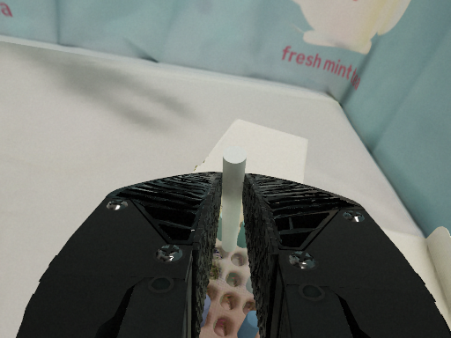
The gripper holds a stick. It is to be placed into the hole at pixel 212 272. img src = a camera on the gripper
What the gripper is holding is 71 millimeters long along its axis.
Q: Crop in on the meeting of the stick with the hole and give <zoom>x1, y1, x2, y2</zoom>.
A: <zoom>180, 200, 290, 310</zoom>
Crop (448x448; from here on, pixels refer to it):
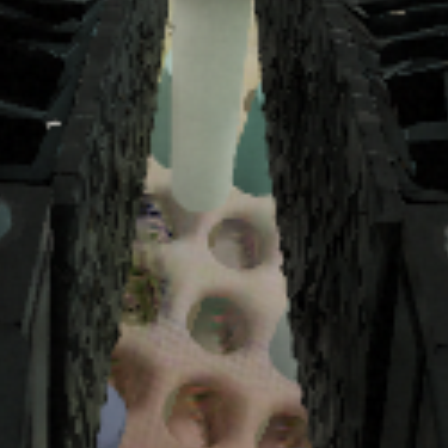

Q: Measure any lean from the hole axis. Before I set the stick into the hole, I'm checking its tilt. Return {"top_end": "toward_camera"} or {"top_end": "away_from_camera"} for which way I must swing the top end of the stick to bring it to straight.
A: {"top_end": "away_from_camera"}

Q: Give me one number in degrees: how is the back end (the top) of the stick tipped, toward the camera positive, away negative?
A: +12°

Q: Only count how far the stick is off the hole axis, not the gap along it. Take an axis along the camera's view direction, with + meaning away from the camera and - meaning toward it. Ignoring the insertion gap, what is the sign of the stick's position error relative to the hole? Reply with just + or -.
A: +

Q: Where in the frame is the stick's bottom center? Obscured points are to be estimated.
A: (200, 186)

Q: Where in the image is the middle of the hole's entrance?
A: (131, 296)

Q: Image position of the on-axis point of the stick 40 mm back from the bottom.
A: (211, 12)

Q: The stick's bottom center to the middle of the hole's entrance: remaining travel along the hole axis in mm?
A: 22.0 mm

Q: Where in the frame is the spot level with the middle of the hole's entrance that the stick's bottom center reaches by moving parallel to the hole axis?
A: (170, 280)
